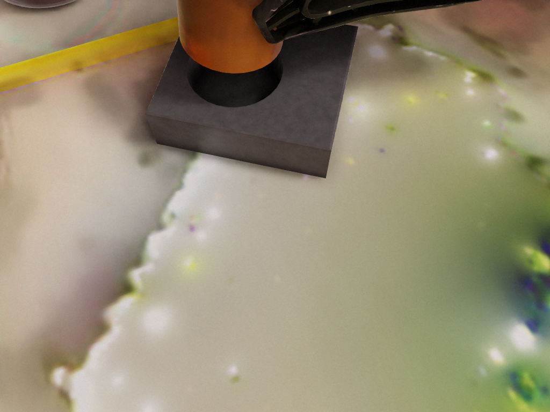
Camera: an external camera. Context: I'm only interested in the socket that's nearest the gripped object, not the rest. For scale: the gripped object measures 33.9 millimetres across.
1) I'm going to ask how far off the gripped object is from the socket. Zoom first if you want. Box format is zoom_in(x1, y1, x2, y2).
zoom_in(150, 0, 340, 190)
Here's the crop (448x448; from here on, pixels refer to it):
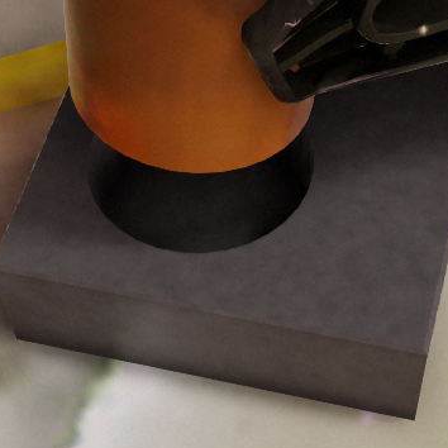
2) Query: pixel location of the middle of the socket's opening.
(200, 160)
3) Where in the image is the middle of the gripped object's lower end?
(192, 82)
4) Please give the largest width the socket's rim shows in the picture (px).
227
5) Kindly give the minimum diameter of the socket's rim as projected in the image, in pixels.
175
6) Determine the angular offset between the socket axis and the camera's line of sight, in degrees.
42
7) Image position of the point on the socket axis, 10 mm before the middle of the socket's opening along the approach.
(195, 113)
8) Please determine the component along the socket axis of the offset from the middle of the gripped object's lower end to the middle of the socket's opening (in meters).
0.0165
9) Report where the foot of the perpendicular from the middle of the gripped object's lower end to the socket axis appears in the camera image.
(192, 79)
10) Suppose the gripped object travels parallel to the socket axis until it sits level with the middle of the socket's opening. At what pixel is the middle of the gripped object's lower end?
(201, 163)
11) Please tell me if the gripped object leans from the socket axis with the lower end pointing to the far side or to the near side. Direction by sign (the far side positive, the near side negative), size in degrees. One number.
-2
